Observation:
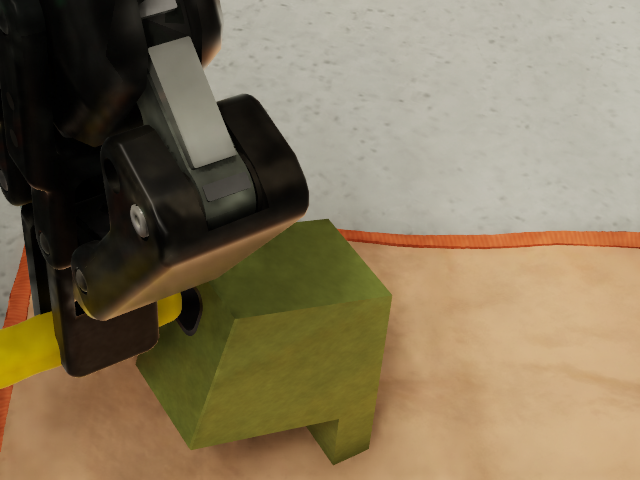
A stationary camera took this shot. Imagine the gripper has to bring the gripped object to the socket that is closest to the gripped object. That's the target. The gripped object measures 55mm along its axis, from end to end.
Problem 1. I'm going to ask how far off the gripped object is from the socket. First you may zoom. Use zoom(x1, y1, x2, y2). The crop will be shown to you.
zoom(0, 100, 290, 390)
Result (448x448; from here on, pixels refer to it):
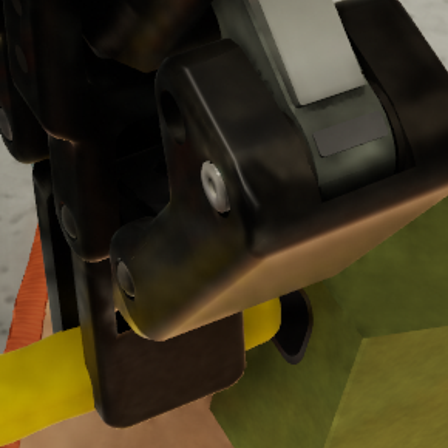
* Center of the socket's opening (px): x=286, y=313
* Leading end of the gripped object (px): x=271, y=296
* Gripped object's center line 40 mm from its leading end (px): x=20, y=391
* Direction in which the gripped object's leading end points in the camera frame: [0.85, -0.33, 0.41]
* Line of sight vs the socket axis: 60°
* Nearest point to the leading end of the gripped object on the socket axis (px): x=264, y=316
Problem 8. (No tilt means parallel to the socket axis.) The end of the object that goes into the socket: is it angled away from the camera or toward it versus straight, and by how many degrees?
Toward the camera, 11°
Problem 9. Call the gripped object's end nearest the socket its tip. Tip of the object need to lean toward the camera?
No
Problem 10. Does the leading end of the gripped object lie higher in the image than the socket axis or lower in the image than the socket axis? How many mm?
Higher, 3 mm
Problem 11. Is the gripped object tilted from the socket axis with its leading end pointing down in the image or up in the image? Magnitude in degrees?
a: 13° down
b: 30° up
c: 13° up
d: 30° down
c
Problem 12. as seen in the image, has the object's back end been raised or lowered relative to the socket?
it's been lowered.
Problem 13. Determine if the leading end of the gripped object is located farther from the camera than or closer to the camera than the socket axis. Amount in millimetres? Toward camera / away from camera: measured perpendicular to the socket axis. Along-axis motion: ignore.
Closer, 3 mm
